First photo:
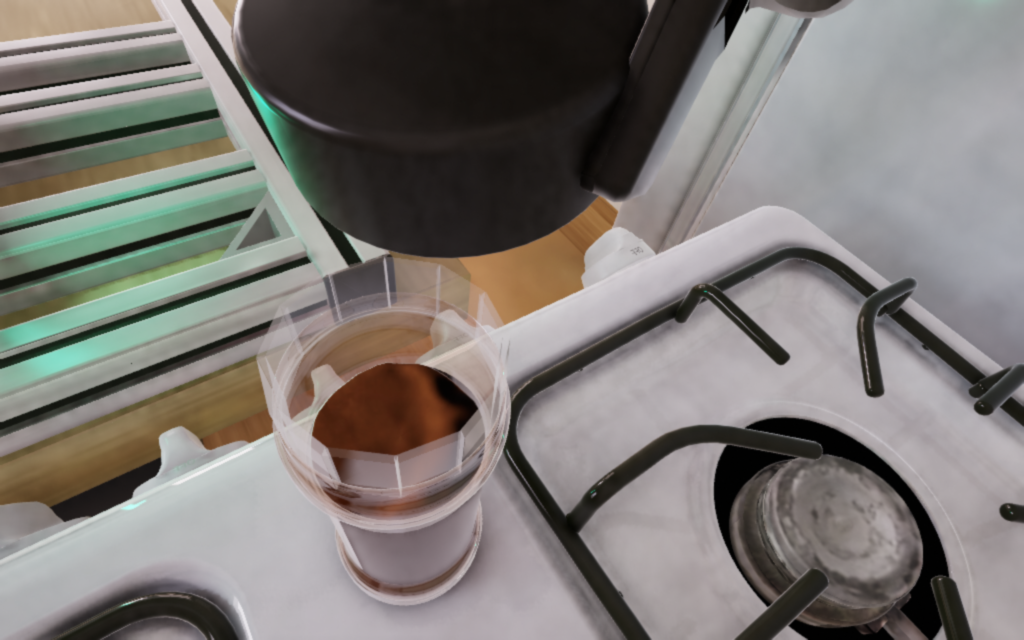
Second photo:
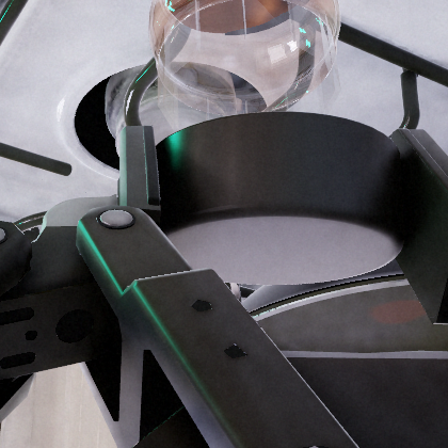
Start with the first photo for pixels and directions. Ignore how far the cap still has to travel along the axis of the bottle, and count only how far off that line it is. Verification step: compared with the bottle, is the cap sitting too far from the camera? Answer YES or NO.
YES
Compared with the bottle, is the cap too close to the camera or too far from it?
Too far
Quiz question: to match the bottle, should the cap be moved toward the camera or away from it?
Toward it
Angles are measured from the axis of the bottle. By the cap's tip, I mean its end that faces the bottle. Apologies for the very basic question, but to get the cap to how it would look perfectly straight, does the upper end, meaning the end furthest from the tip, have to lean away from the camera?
Yes
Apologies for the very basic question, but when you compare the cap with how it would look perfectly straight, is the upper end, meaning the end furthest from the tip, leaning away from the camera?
No
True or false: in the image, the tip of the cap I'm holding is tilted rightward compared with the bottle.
True
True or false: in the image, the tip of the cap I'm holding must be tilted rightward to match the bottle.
False
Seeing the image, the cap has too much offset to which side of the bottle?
The right
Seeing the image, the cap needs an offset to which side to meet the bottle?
The left
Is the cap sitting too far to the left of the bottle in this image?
No
